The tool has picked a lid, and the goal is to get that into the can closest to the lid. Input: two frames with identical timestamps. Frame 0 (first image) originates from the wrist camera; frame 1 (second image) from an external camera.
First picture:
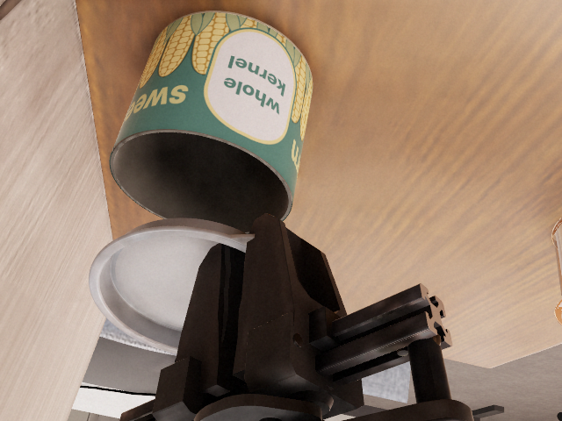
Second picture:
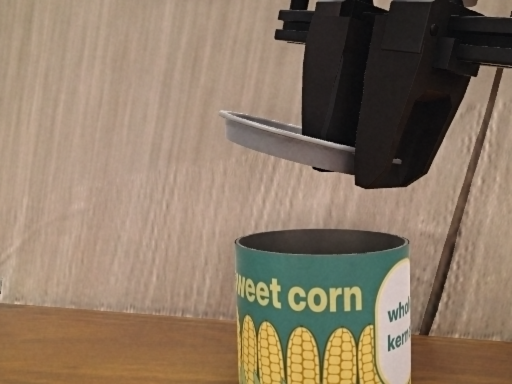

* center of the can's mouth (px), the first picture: (201, 188)
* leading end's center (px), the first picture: (199, 281)
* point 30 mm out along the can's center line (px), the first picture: (179, 265)
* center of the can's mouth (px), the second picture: (320, 240)
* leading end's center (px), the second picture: (303, 155)
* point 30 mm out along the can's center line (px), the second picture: (318, 161)
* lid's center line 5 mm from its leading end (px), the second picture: (307, 142)
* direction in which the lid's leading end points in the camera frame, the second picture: [-0.24, 0.96, 0.18]
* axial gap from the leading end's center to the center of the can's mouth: 32.2 mm
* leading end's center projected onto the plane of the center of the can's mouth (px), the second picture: (305, 243)
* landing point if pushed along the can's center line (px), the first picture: (220, 198)
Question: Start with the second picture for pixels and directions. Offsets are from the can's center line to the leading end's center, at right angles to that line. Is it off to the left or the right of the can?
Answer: left
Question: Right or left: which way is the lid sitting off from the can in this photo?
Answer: left
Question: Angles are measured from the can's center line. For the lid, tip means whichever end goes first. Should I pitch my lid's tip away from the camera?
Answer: No.
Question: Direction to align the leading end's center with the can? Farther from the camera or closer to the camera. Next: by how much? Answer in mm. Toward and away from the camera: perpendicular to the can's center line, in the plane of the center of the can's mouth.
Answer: 6.2 mm farther
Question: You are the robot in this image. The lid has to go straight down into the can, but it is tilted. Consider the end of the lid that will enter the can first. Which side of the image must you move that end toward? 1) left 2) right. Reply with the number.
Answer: 2
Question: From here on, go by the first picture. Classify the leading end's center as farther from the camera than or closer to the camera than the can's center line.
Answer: farther
